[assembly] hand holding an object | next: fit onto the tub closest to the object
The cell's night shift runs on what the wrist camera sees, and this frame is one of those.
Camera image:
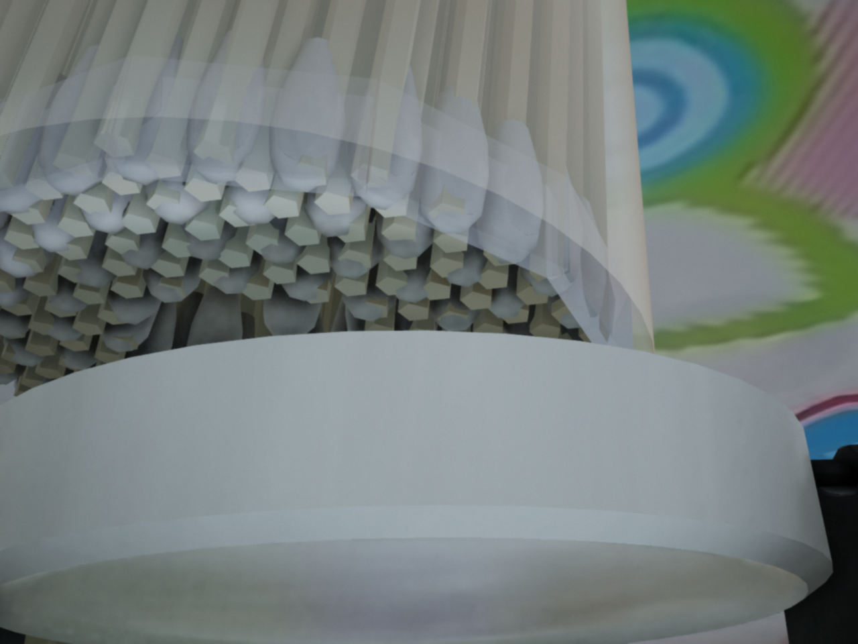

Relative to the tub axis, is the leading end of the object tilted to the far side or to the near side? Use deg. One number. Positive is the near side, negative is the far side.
4.8
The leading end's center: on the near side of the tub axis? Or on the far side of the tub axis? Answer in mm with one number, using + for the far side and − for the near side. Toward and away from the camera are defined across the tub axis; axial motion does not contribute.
1.4
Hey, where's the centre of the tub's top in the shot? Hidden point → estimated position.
[272, 386]
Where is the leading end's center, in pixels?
[396, 485]
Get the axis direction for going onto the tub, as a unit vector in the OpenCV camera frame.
[0.05, -0.87, 0.50]
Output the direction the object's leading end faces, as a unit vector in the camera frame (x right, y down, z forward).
[-0.03, -0.91, 0.41]
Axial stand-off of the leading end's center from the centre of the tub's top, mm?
6.0 mm
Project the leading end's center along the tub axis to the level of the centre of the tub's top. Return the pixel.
[401, 408]
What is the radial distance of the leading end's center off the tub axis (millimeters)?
9.6 mm
